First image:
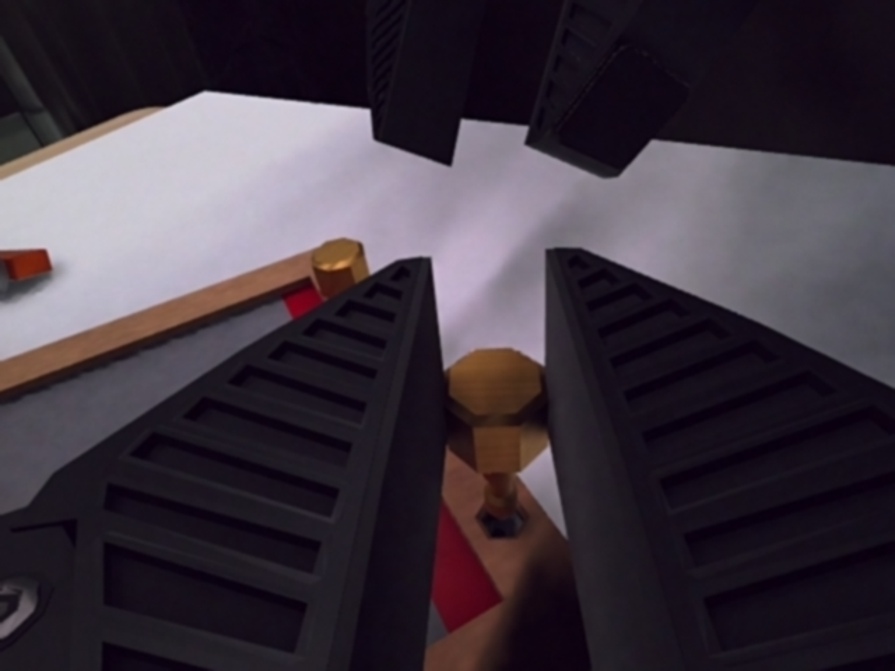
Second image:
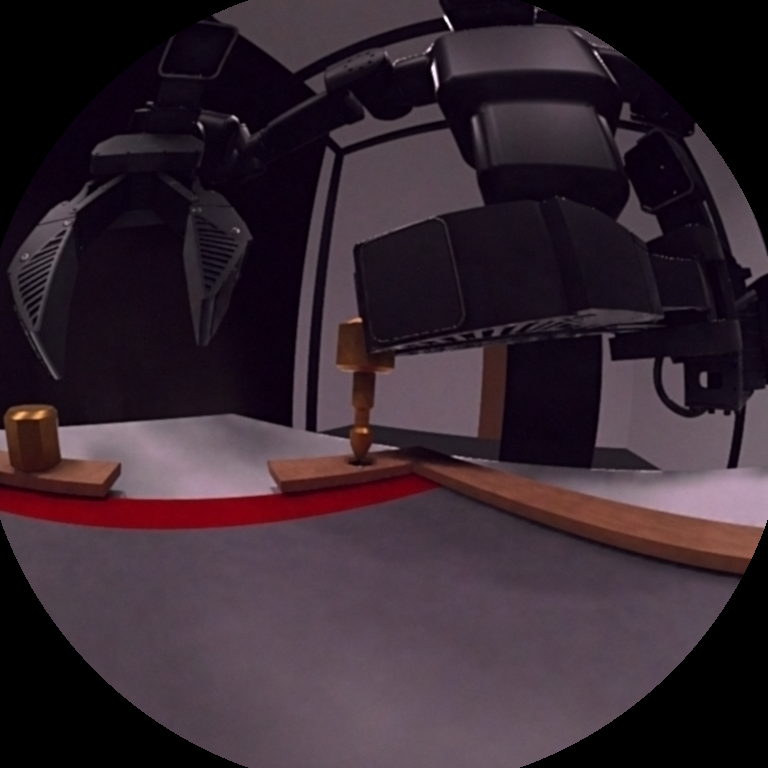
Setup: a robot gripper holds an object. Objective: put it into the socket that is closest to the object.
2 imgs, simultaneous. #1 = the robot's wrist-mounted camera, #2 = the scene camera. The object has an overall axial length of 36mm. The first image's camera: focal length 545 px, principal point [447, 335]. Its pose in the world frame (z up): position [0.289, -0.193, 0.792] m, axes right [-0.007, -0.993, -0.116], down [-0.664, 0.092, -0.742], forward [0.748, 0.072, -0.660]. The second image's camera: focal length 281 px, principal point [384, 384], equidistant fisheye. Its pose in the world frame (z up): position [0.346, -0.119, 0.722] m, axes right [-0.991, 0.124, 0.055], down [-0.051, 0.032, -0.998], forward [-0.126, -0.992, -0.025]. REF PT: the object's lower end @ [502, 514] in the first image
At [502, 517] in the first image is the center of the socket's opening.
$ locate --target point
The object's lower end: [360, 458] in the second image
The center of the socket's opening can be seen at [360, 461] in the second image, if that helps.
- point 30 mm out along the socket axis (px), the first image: [492, 412]
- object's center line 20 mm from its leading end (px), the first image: [498, 449]
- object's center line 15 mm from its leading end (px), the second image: [362, 403]
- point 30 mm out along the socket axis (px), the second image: [365, 350]
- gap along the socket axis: 0.9 mm
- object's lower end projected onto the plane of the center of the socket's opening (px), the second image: [359, 461]
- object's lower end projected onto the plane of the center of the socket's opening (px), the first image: [502, 516]
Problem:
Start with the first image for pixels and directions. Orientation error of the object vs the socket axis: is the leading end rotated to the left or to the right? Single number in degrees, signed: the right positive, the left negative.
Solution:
-1
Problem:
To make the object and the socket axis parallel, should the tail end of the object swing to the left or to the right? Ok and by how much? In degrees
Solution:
1 degree left
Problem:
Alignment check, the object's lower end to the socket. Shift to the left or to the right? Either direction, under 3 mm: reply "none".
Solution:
none
